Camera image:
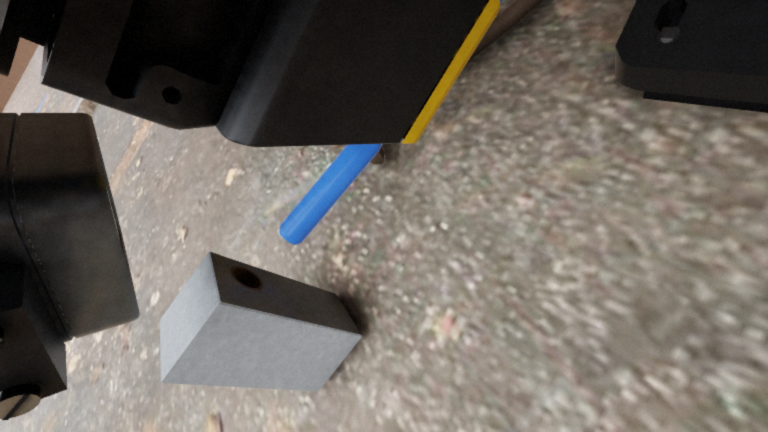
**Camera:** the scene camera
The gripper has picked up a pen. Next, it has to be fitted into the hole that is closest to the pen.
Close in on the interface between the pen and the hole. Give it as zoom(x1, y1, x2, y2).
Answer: zoom(200, 150, 360, 310)
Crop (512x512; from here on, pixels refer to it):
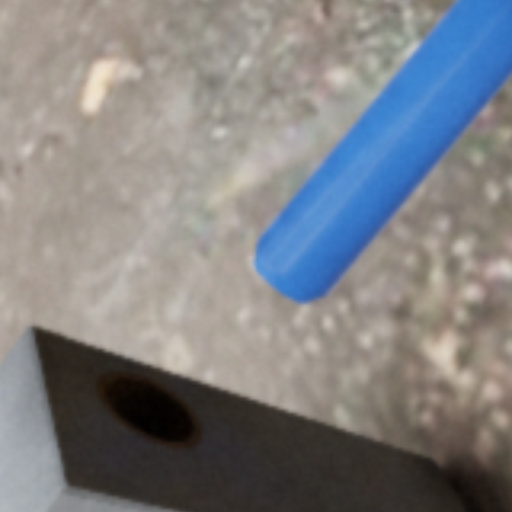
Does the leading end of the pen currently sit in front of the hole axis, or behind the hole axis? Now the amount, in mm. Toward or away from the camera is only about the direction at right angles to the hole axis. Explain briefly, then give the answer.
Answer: Leading end at (281, 282), hole at (150, 409)
Gap along the axis ≈ 17.9 mm
Pushed straight in, it lands at (182, 415)
Its miss has a component of 12.1 px away from the viewer
Scale that way ≈ 4.53 px/mm
Offset = 12.1 / 4.53 = 2.7 mm
Answer: 2.7 mm behind
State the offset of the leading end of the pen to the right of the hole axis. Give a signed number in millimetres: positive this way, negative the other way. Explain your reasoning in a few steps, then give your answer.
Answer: Leading end at (281, 282), hole at (150, 409)
Gap along the axis ≈ 17.9 mm
Pushed straight in, it lands at (182, 415)
Its miss has a component of 29.1 px to the right
Scale that way ≈ 9.87 px/mm
Offset = 29.1 / 9.87 = 2.9 mm
Answer: 2.9
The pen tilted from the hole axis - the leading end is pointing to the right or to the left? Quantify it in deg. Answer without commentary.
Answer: 3 deg left
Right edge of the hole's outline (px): (193, 435)
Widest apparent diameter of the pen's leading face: 85 px
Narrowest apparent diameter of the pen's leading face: 23 px
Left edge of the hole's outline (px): (107, 382)
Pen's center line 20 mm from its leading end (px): (404, 134)
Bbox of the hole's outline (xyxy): [104, 377, 194, 441]
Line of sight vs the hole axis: 64 deg
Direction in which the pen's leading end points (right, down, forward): [-0.64, 0.76, 0.04]
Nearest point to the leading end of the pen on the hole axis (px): (252, 272)
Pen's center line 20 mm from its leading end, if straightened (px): (395, 128)
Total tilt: 4 deg
